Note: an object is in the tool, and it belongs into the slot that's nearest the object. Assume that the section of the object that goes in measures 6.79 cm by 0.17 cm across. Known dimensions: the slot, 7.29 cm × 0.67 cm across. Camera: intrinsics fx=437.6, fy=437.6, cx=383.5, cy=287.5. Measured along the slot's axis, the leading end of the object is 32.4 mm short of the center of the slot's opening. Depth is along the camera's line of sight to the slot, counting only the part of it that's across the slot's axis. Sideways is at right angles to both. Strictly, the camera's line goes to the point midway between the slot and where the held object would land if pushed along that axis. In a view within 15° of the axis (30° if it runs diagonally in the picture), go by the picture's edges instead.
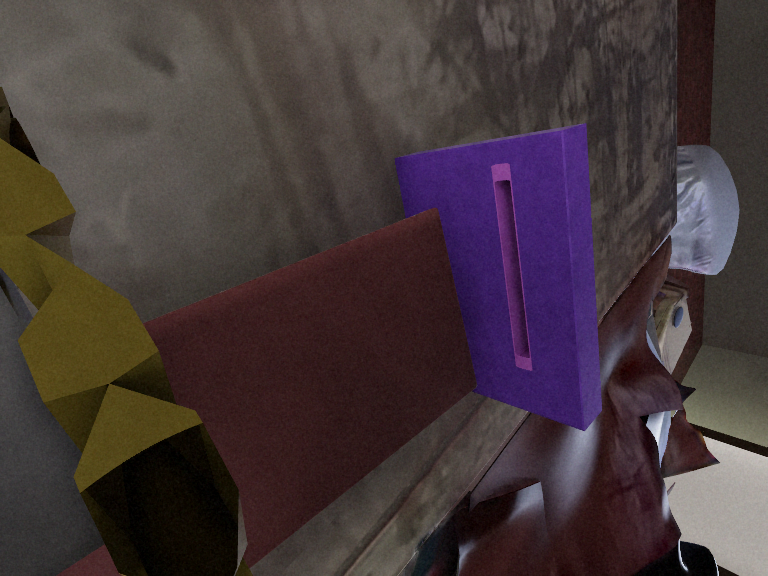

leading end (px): (458, 302)
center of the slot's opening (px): (513, 274)
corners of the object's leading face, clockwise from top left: (437, 208), (440, 207), (477, 385), (474, 384)
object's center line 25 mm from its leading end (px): (407, 333)
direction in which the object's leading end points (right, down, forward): [0.74, -0.37, 0.55]
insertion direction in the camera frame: [0.72, -0.36, 0.59]
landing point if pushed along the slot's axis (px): (510, 270)
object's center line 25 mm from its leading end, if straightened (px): (408, 332)
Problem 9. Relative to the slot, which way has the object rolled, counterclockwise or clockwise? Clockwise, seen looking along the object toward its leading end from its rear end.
counterclockwise
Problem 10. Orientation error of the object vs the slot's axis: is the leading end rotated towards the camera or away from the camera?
towards
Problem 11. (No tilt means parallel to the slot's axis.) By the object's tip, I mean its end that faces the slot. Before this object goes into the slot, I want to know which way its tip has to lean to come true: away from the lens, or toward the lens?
Away from the lens
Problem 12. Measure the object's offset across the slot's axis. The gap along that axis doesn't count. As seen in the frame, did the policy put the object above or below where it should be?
Above
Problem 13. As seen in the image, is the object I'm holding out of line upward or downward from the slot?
upward
